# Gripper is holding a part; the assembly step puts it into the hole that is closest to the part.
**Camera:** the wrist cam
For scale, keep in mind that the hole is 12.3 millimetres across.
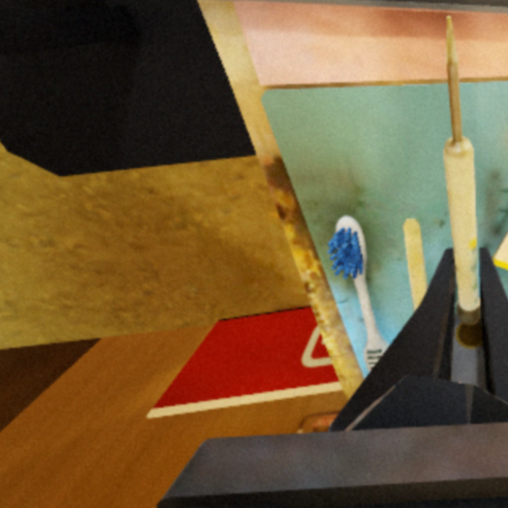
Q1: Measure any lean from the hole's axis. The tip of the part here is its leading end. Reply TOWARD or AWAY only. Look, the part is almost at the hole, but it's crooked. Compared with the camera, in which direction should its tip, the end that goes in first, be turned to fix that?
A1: TOWARD
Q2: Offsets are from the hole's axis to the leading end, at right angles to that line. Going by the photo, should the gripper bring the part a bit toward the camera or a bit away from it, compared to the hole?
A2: A bit toward the camera, 6.2 mm.
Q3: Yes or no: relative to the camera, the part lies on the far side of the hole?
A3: Yes
